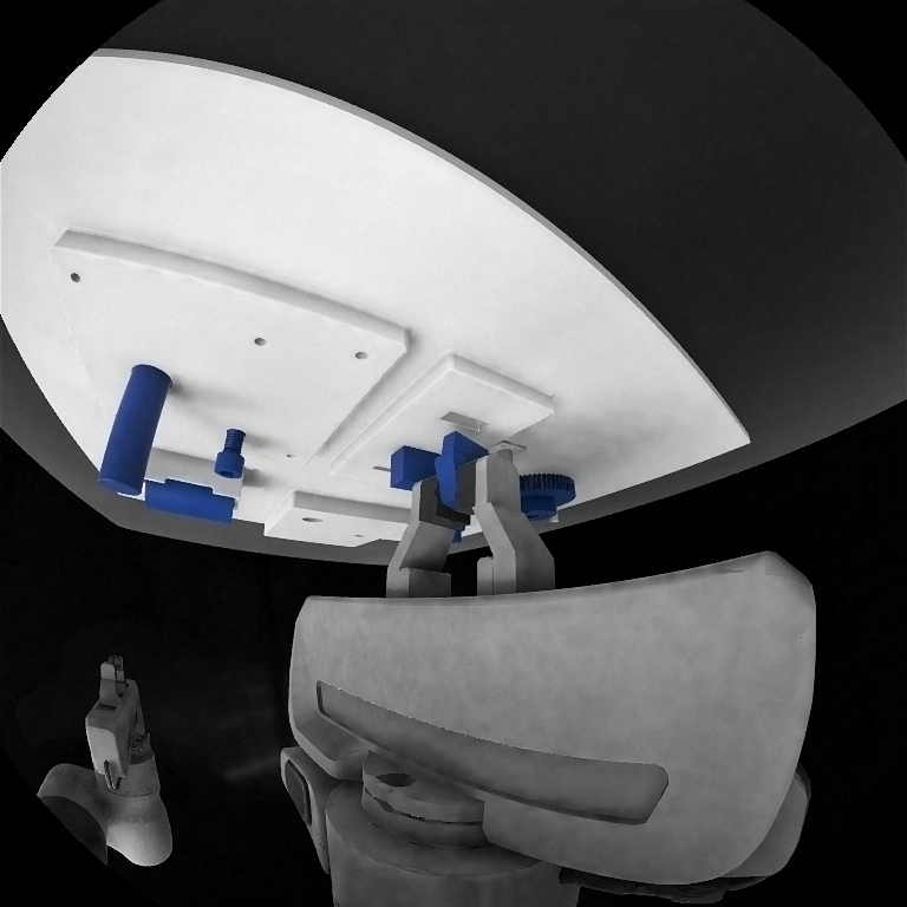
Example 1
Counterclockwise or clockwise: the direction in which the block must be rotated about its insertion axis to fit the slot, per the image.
counterclockwise
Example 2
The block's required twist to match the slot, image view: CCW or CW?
CCW
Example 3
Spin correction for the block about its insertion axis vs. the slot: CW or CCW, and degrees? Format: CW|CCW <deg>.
CCW 7
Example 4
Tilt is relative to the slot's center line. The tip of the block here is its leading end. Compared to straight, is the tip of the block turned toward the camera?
No
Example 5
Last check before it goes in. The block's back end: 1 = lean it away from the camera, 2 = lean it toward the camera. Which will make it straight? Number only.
1
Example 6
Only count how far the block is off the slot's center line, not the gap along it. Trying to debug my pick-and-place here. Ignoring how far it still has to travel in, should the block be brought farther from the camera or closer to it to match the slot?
Closer
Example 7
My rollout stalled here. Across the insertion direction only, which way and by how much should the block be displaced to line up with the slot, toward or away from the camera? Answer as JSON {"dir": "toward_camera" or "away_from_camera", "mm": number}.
{"dir": "toward_camera", "mm": 3.6}
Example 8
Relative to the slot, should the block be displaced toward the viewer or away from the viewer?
Toward the viewer
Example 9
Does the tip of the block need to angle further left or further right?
Further left
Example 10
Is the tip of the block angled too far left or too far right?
Too far right
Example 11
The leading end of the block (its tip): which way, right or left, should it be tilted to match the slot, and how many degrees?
Left, 7°
